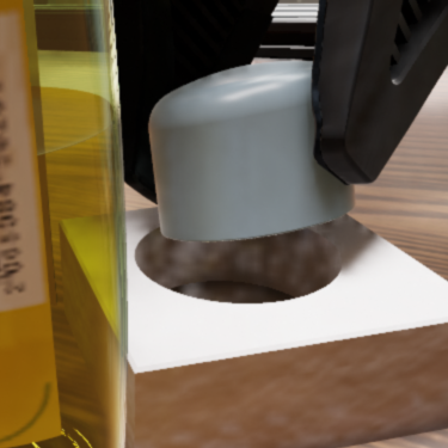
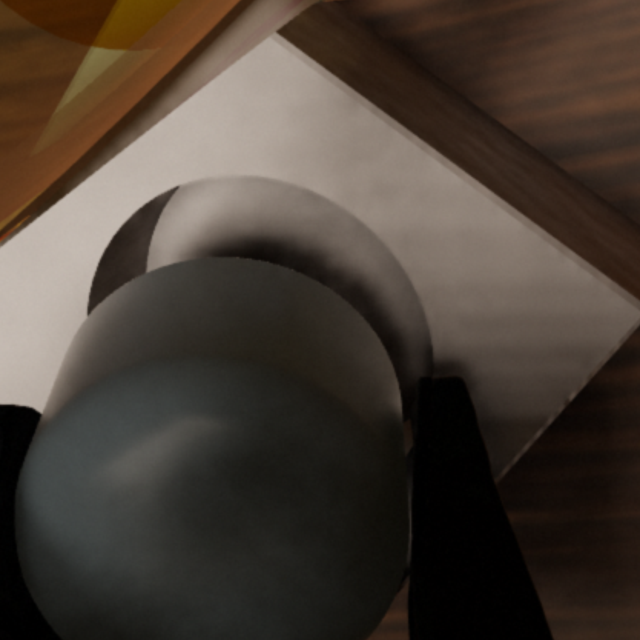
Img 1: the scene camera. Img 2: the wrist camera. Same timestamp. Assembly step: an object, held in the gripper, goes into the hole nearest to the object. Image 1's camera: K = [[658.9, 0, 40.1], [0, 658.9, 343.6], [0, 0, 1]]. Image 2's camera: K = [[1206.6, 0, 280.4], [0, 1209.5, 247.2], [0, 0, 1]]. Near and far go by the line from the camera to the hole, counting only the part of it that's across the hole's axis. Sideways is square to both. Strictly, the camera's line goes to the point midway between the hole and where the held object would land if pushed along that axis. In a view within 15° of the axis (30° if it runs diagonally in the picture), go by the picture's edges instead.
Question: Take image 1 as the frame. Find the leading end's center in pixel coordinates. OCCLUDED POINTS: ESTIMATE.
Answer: [253, 217]
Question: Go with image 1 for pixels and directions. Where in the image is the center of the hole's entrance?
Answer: [234, 253]
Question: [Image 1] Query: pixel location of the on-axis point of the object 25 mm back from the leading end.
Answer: [240, 74]
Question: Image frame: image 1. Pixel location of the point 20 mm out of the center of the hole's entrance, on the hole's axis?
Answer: [244, 146]
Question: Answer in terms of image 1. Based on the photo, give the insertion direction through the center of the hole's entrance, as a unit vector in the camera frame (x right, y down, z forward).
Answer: [0.07, 0.83, 0.55]
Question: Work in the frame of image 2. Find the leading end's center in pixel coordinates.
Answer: [228, 415]
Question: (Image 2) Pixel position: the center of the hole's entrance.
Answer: [252, 352]
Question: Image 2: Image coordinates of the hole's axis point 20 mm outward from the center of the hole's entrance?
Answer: [179, 439]
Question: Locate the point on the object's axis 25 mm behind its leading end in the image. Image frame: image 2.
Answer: [204, 575]
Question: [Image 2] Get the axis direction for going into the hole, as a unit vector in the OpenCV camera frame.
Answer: [0.30, -0.30, 0.91]
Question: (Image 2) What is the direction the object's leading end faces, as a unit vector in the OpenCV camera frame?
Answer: [0.04, -0.38, 0.93]
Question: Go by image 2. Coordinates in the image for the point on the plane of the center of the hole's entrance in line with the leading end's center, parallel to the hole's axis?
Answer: [247, 391]
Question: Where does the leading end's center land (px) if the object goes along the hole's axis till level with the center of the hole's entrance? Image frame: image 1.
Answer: [250, 246]
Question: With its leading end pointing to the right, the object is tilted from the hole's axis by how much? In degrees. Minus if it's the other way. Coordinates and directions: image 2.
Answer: -15
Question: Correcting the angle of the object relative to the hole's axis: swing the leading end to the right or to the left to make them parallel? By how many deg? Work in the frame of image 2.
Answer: right, 15°
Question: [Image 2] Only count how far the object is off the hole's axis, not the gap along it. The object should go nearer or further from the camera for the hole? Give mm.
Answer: Nearer, 3.9 mm.
